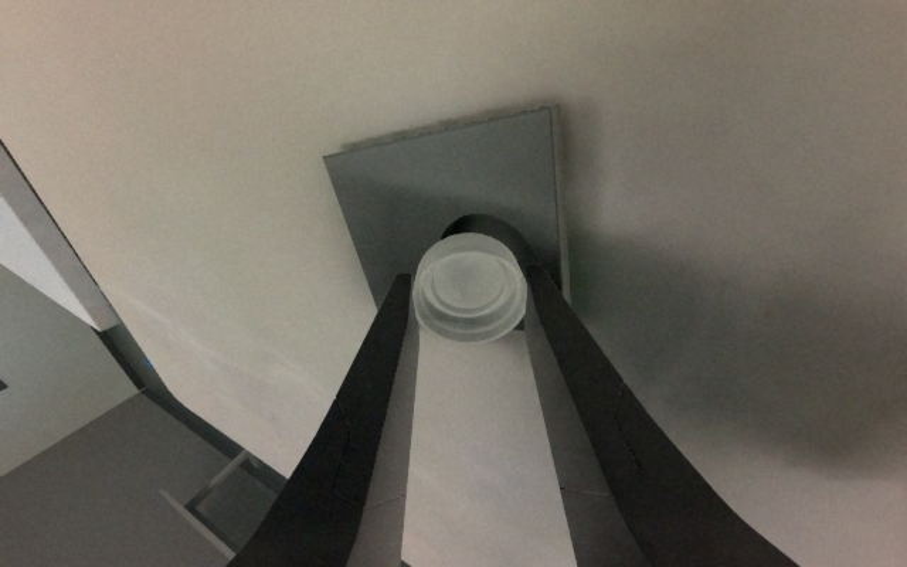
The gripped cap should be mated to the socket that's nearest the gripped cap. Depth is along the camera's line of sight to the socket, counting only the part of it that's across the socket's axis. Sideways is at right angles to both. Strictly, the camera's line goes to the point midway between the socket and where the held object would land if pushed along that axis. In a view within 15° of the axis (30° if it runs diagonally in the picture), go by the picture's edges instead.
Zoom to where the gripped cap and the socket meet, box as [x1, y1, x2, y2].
[370, 150, 570, 350]
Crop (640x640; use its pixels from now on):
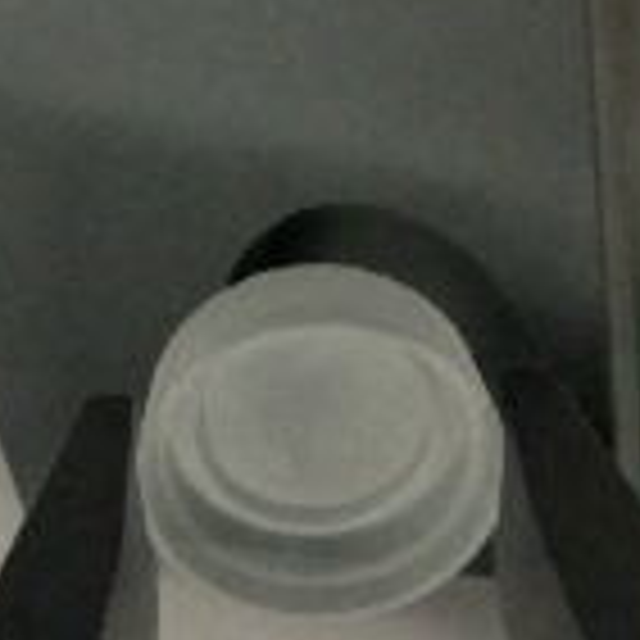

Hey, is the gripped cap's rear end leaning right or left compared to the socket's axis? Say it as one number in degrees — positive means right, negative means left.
24

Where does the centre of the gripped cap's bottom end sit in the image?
(313, 410)

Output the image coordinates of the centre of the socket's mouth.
(364, 364)

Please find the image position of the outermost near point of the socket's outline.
(465, 251)

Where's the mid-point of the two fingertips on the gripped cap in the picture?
(296, 408)

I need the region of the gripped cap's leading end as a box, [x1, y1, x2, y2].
[150, 261, 477, 535]

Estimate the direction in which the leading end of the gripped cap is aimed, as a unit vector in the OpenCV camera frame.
[-0.02, -0.56, 0.83]

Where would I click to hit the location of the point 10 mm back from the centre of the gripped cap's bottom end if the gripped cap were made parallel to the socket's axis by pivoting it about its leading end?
(263, 466)

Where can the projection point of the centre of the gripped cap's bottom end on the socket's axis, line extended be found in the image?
(319, 414)
